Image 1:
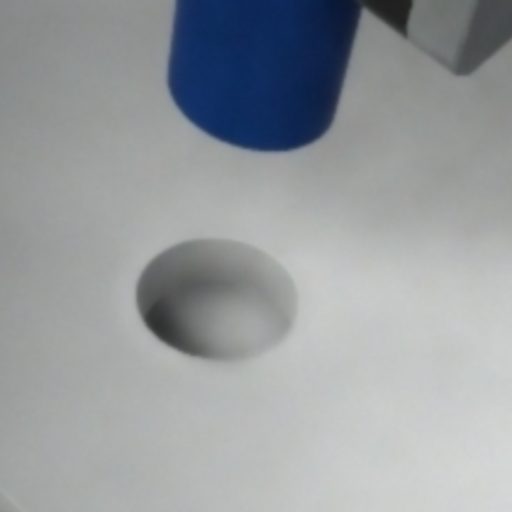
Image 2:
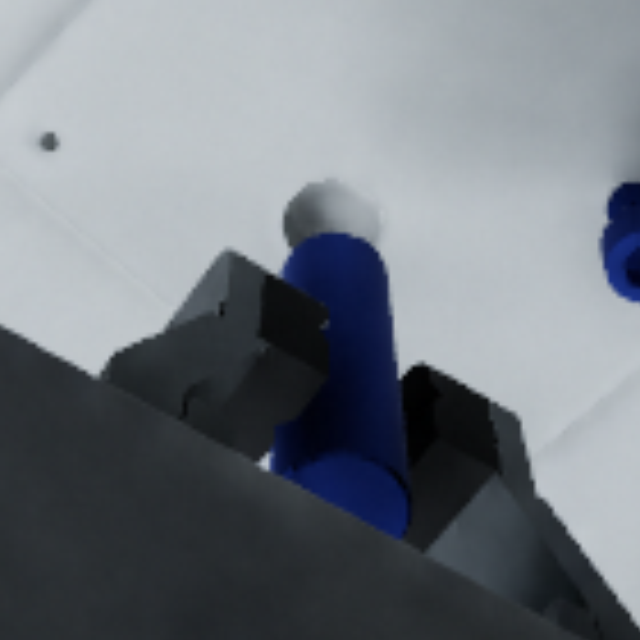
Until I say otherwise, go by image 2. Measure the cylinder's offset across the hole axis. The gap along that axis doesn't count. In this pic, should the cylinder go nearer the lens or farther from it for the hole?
Farther
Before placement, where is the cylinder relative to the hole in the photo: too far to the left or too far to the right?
It's too far to the right.
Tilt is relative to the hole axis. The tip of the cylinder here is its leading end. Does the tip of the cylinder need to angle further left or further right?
Further right
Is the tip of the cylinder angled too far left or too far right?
Too far left
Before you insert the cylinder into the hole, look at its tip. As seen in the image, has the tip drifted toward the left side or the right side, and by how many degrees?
The left side, 7 degrees
